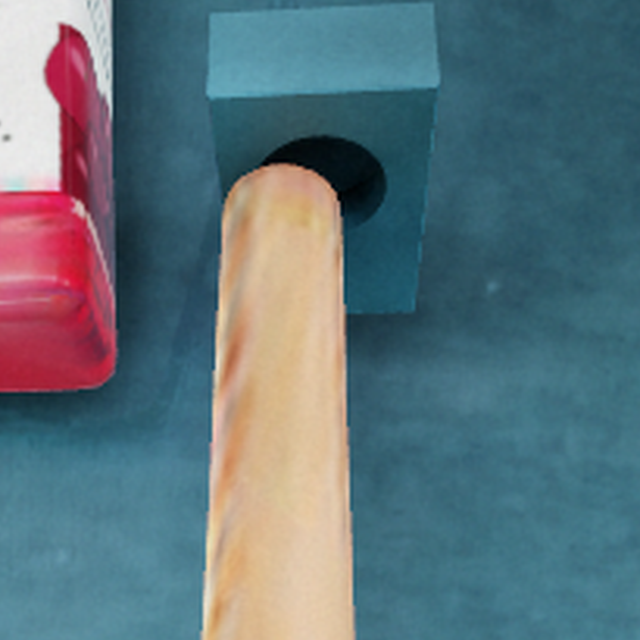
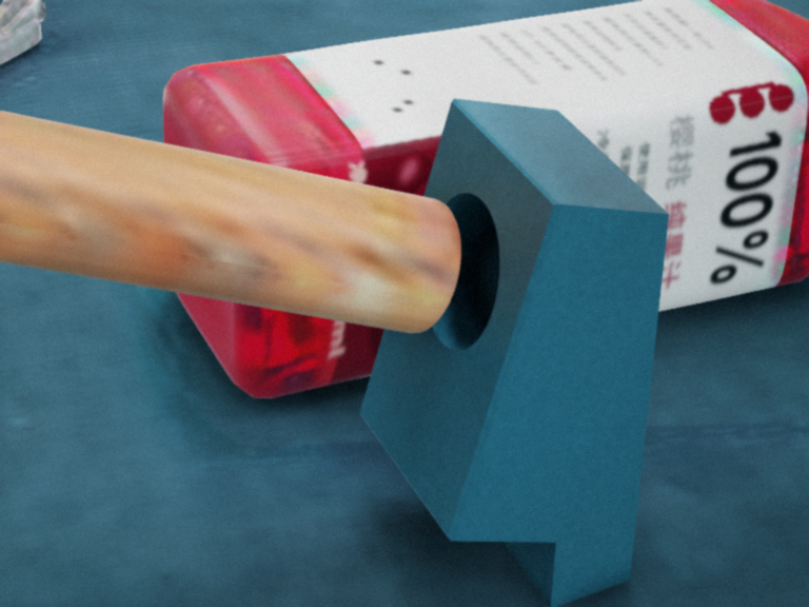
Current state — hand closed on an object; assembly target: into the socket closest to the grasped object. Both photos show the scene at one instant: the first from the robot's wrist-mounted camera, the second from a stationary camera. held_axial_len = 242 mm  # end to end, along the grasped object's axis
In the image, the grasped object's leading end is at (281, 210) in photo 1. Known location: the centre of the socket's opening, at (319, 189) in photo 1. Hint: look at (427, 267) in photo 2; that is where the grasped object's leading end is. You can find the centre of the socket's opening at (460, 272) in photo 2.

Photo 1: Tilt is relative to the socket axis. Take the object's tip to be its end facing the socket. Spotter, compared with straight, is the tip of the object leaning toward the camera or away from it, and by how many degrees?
Away from the camera, 6°
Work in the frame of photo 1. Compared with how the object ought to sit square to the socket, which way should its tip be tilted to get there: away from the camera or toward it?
Toward it
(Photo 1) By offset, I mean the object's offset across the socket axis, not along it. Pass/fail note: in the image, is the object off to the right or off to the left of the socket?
Off to the left
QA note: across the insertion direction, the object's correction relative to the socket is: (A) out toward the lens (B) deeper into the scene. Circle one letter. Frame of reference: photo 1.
A
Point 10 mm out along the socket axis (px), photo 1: (319, 225)
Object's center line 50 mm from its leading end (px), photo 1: (281, 384)
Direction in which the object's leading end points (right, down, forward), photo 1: [0.01, -0.87, 0.50]
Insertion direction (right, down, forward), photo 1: [0.01, -0.92, 0.40]
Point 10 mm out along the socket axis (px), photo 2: (412, 268)
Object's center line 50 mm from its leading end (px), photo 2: (190, 222)
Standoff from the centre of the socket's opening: 2 mm
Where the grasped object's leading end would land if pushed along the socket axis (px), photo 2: (437, 268)
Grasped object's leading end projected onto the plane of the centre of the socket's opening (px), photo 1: (281, 203)
